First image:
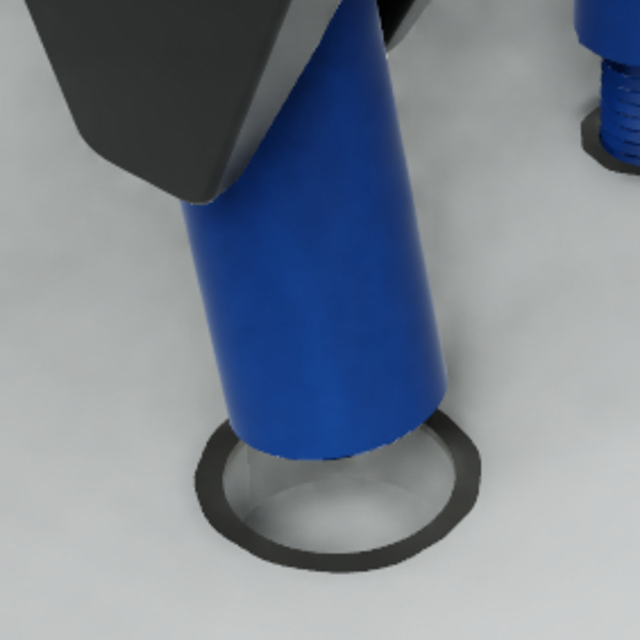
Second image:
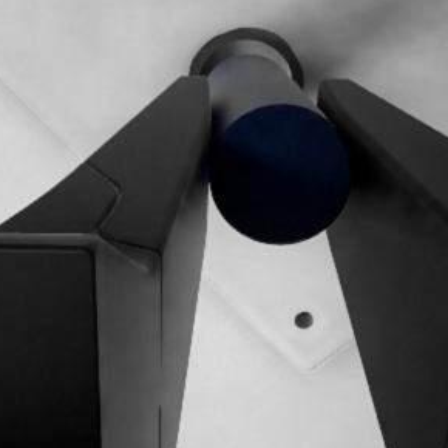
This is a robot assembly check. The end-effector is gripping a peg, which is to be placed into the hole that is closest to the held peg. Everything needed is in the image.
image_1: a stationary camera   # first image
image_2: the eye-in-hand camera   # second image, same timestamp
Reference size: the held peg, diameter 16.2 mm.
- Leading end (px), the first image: [338, 400]
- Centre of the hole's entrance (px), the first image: [339, 475]
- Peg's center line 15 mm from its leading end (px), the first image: [302, 224]
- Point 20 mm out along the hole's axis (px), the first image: [329, 258]
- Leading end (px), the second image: [248, 100]
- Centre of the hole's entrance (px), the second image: [245, 85]
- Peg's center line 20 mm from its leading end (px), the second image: [258, 123]
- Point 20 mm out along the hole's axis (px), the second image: [252, 127]
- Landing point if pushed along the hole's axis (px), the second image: [245, 86]
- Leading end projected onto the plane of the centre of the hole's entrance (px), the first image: [342, 475]

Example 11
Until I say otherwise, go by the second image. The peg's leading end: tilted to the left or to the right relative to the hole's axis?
Left

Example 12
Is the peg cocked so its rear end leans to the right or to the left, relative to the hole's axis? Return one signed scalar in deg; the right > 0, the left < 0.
3

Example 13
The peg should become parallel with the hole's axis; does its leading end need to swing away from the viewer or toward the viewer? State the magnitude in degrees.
10 degrees toward

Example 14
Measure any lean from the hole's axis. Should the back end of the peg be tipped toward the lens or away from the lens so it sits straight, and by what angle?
Away from the lens, 10°

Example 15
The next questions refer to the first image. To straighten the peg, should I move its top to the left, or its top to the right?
Top to the right

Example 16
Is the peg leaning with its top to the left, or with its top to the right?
Top to the left
